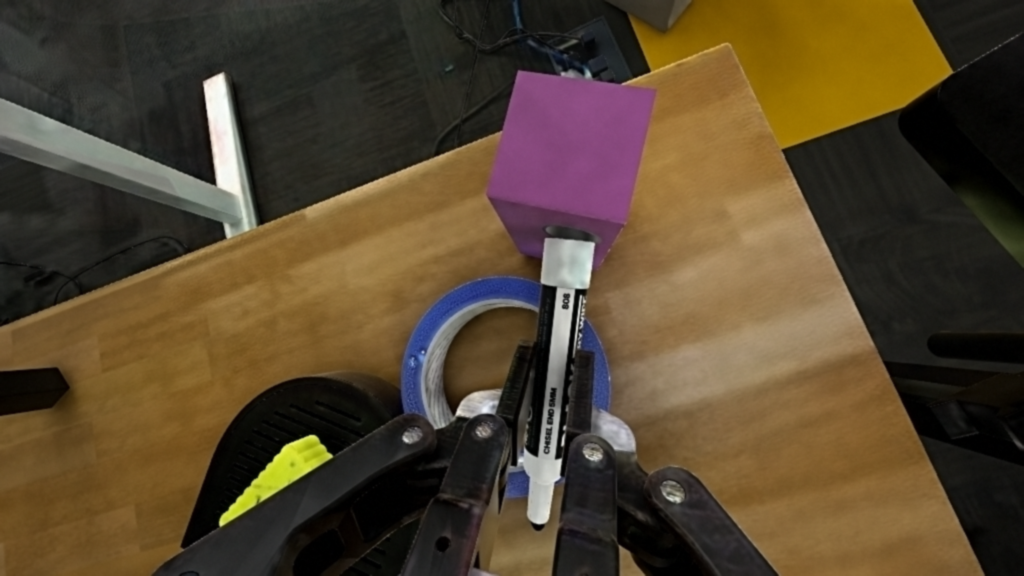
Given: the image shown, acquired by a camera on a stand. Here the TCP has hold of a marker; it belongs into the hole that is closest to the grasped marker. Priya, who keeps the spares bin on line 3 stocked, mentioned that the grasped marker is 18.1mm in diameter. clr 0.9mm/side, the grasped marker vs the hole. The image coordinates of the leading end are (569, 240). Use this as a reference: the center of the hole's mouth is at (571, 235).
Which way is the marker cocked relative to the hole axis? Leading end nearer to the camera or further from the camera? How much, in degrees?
Nearer, 12°
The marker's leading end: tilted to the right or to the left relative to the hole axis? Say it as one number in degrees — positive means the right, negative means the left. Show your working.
Leading end at (569, 240)
50 mm back along its center line: (554, 371)
If it were straight, that would be at (537, 374)
The difference has a component of 16.8 px to the right
At about 2.73 px/mm, that's 16.8 / 2.73 = 6.2 mm
Its rear end leans asin(6.2 / 50) = 7° that way, so its leading end points to the left
Answer: -7
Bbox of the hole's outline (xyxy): [545, 226, 598, 243]
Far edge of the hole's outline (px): (570, 241)
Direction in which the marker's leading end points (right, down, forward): [0.10, -0.99, -0.12]
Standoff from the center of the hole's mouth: 2.8 mm
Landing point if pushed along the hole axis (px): (571, 232)
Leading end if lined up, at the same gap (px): (569, 242)
